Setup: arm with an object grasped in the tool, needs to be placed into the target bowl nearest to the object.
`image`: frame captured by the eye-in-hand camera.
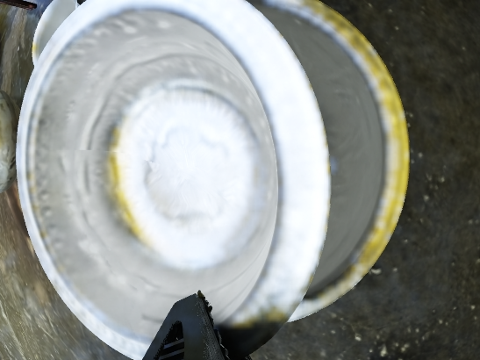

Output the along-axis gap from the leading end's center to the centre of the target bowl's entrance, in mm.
8.2 mm
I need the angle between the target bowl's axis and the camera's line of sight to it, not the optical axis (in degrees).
28 deg
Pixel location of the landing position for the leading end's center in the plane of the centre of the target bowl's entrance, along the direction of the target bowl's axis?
(192, 171)
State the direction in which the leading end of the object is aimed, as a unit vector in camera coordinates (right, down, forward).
[0.51, -0.18, 0.84]
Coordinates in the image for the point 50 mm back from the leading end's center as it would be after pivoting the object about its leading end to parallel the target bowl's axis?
(124, 180)
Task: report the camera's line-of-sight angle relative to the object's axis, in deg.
34 deg
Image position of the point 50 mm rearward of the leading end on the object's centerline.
(123, 180)
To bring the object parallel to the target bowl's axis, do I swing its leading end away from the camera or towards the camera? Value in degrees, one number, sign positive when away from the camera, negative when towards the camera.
1
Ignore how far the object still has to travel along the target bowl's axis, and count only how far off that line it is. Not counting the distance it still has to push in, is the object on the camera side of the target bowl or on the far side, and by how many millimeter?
On the far side, 12.3 mm.
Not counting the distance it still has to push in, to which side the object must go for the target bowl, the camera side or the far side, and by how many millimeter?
To the camera side, 12.3 mm.
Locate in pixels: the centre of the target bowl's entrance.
(209, 155)
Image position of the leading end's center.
(185, 171)
